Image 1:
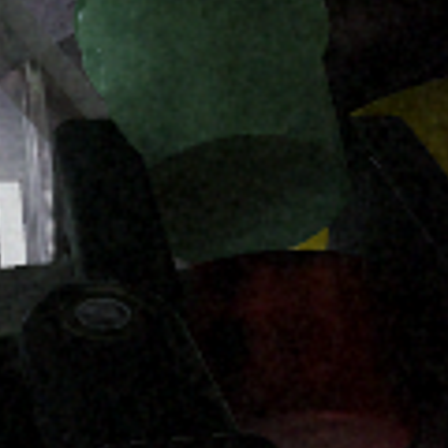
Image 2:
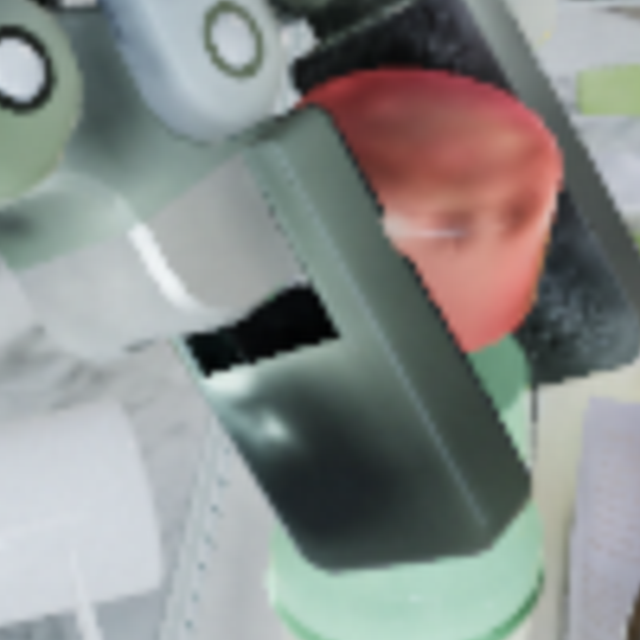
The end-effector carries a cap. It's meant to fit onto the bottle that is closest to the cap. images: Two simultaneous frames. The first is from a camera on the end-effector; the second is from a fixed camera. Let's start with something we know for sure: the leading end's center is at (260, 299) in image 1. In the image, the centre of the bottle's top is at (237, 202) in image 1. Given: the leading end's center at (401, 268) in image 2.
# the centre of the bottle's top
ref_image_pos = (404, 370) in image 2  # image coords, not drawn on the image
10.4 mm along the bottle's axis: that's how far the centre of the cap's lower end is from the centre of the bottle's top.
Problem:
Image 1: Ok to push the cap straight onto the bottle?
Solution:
Not yet. Tilt the cap's rear end 2.3° right and 9.1° towards the camera, pivoting on its leading end. Then guide it straight on.
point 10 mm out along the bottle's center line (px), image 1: (257, 297)
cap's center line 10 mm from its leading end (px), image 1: (278, 412)
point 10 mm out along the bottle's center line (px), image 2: (401, 274)
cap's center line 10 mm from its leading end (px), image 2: (414, 170)
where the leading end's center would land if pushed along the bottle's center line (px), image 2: (404, 369)
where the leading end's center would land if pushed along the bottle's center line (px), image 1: (239, 201)

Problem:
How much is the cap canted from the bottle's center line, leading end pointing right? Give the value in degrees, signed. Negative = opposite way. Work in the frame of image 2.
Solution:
-8.0

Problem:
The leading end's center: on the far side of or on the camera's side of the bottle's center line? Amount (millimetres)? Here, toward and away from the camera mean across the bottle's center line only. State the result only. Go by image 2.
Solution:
0 mm
